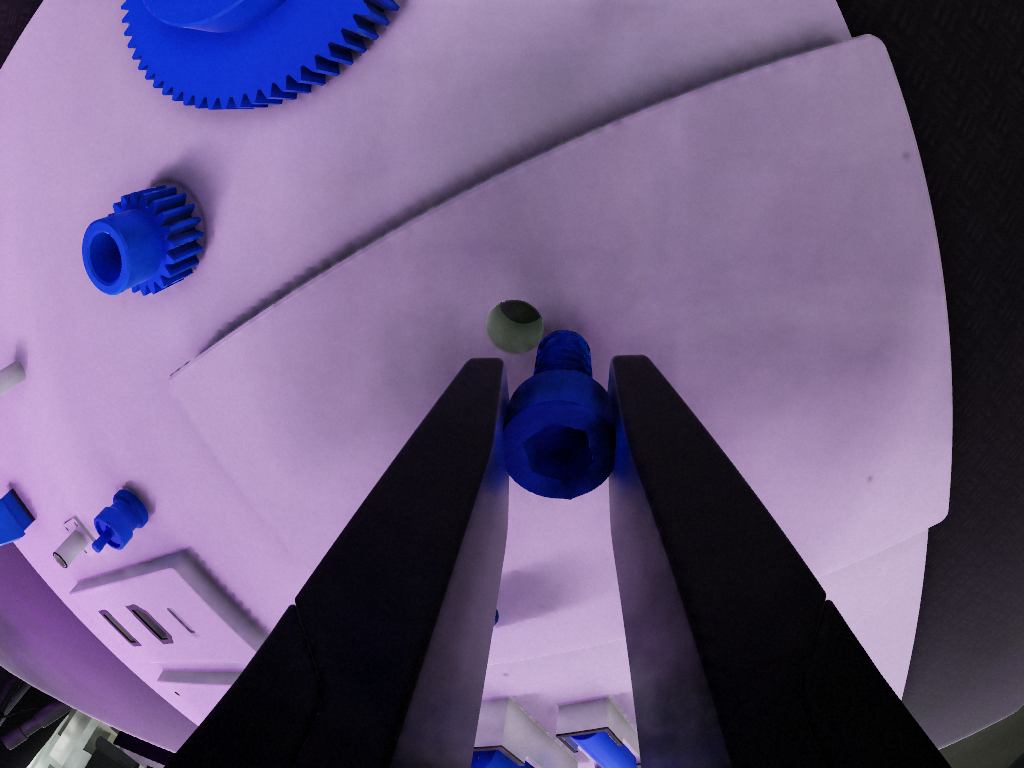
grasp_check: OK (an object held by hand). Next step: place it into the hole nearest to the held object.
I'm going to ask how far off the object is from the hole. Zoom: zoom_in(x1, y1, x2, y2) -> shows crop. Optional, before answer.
zoom_in(450, 250, 670, 470)
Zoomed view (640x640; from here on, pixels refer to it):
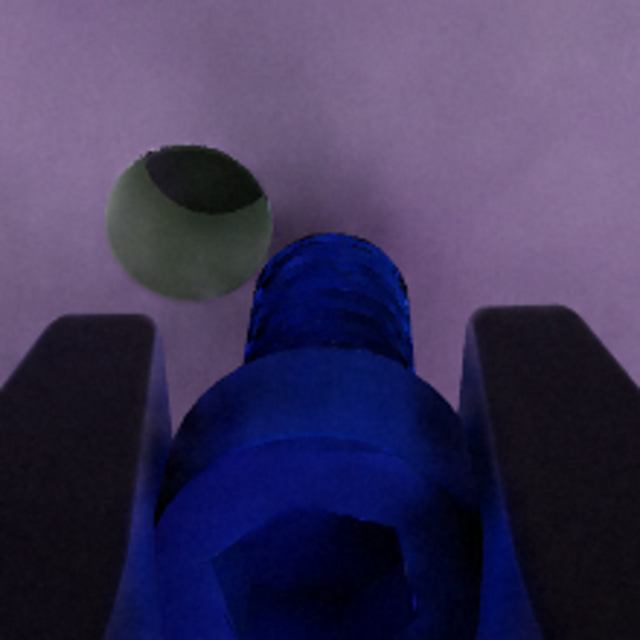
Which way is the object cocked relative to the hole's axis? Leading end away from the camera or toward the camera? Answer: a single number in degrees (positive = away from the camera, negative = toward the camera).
1
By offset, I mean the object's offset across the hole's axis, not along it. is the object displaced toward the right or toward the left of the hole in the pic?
toward the right
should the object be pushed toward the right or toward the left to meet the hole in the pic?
toward the left
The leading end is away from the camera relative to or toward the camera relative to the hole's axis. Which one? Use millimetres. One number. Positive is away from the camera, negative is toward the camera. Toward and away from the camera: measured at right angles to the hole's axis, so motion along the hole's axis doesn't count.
1.7
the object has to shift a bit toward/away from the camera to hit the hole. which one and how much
toward, 1.7 mm
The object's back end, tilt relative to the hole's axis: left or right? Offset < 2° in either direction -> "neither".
neither
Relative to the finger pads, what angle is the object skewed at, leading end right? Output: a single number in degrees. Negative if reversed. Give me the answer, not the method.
3
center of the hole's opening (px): (187, 224)
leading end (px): (330, 302)
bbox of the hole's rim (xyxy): [107, 147, 269, 299]
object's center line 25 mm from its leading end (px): (311, 552)
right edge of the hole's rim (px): (269, 239)
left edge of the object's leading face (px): (253, 287)
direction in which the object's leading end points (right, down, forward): [0.12, -0.44, 0.89]
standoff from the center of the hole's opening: 3.0 mm
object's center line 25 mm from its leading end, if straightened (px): (314, 559)
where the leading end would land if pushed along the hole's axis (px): (332, 280)
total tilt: 1°
